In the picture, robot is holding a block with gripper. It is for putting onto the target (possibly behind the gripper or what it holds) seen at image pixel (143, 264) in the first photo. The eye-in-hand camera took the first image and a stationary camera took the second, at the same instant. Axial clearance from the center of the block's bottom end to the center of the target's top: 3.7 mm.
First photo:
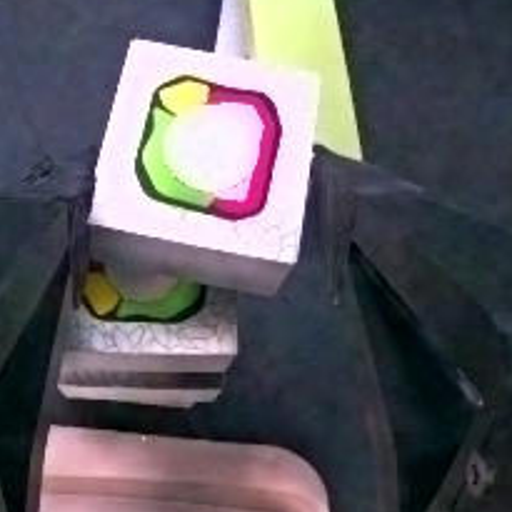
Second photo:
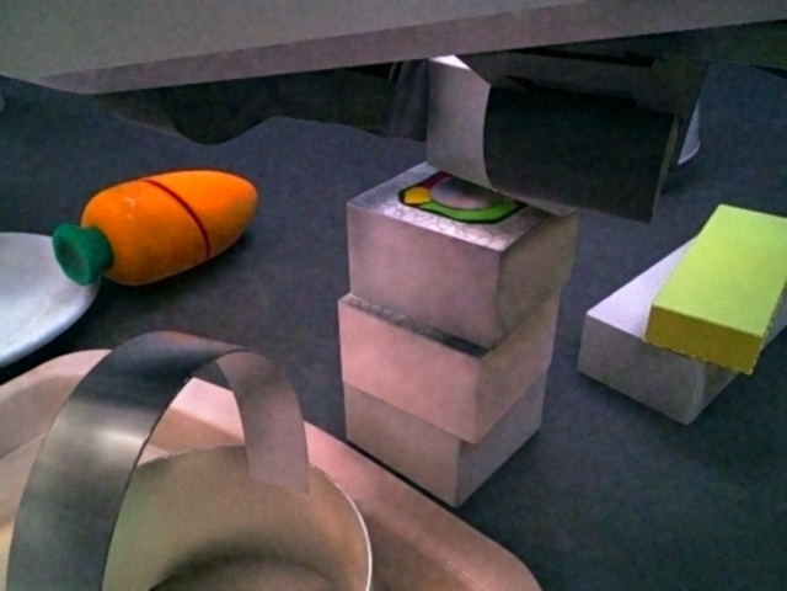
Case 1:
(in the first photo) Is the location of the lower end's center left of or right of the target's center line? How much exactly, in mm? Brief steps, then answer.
Lower end at [199, 193], target at [143, 264]
Gap along the axis ≈ 3.7 mm
Pushed straight on, it lands at [198, 199]
Its miss has a component of 47.7 px right
Scale that way ≈ 4.89 px/mm
Offset = 47.7 / 4.89 = 9.8 mm
=> right, 9.8 mm

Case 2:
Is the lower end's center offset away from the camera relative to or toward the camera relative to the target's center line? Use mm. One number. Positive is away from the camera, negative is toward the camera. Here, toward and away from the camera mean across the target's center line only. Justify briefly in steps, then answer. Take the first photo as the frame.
The first photo: lower end at [199, 193], target at [143, 264]
The second photo: lower end at [545, 167], target at [466, 192]
Let g be the gap along the axis, d the offset away from the first photo's camera, and s the offset to the right in the first photo
s ≈ 9.8 mm
In the first photo it looks 14.6 mm out along the axis: 0.29 g + 0.95 d - 0.1 s = 14.6
In the second photo it looks 6.0 mm out along the axis: 0.92 g + 0.32 d - 0.23 s = 6.0
Solving: g = 3.7 mm, d = 15.3 mm
=> 15.3

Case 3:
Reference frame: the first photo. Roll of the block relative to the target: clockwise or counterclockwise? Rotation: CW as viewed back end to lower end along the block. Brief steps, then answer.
Across its lower end, its midline runs from [112, 175] to [287, 210]
Matched to the target, that would run from [109, 190] to [288, 194]
So it's rolled about 11° clockwise
=> clockwise
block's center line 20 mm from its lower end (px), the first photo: [207, 152]
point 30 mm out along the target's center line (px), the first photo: [143, 210]
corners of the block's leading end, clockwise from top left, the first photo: [132, 96], [299, 129], [273, 298], [89, 261]
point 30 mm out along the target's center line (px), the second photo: [473, 47]
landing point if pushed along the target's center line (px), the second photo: [544, 183]

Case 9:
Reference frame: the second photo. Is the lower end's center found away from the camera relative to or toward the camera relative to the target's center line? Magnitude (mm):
away, 7.6 mm

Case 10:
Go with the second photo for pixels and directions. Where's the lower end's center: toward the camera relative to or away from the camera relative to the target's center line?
away
